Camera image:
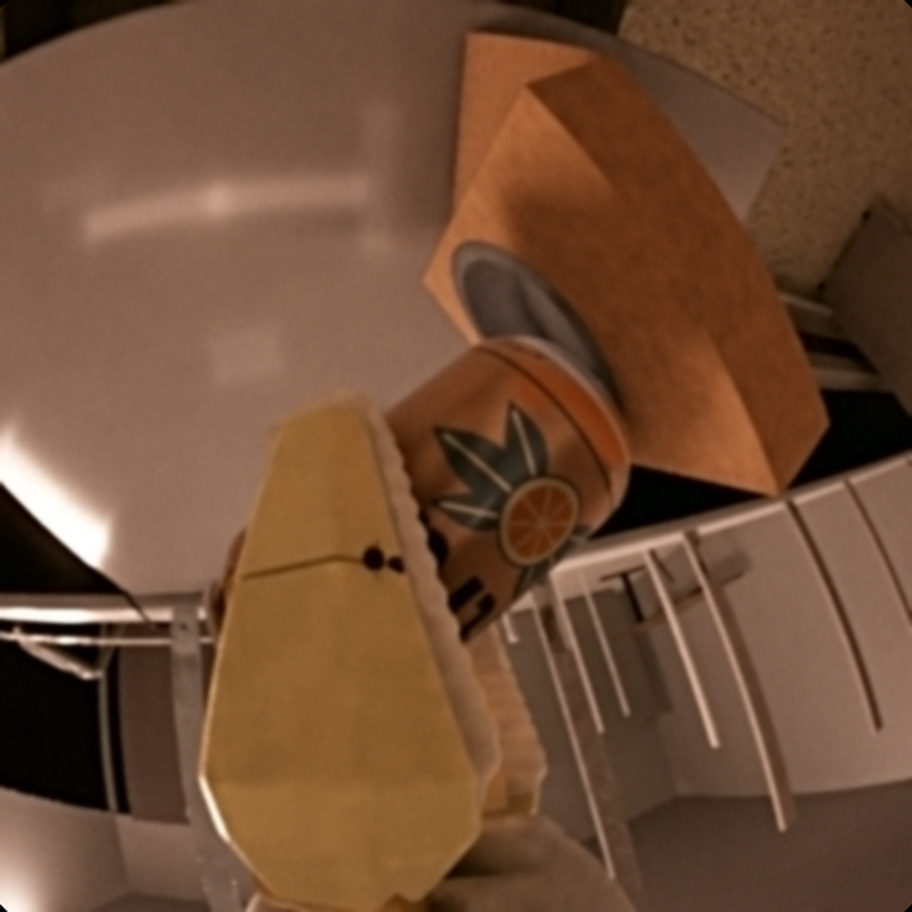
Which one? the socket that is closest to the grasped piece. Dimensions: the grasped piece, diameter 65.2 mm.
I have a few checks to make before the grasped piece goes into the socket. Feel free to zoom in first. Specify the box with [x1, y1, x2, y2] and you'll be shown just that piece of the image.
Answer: [340, 160, 750, 570]
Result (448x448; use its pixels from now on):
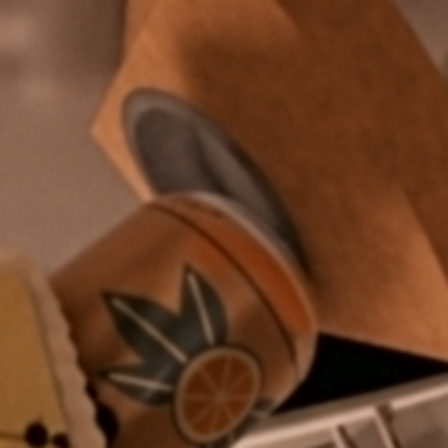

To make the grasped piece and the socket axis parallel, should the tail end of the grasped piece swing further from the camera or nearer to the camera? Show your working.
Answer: If it were straight, the grasped piece would be seen about 70° from end-on
It's seen about 65° from end-on
Its tail end leans 70 - 65 = 5° nearer to the camera, so its leading end points further from the camera
Final answer: further

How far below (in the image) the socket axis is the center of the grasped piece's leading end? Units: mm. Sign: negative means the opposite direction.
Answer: +22.3

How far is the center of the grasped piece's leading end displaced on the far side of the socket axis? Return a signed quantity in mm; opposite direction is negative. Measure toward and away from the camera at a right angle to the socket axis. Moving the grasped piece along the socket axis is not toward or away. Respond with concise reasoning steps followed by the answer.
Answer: Leading end at (248, 270), socket at (206, 205)
Gap along the axis ≈ 5.0 mm
Pushed straight in, it lands at (260, 260)
Its miss has a component of 6.7 px nearer to the camera
Scale that way ≈ 1.26 px/mm
Offset = 6.7 / 1.26 = 5.3 mm
Final answer: -5.3

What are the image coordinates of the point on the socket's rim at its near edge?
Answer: (239, 164)

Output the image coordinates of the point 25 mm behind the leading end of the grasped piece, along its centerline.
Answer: (183, 326)

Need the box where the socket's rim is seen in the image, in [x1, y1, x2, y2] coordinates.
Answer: [134, 108, 290, 293]

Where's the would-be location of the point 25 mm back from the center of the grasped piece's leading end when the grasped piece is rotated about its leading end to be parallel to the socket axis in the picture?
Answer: (182, 326)

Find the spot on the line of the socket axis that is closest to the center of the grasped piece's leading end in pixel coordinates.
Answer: (194, 214)
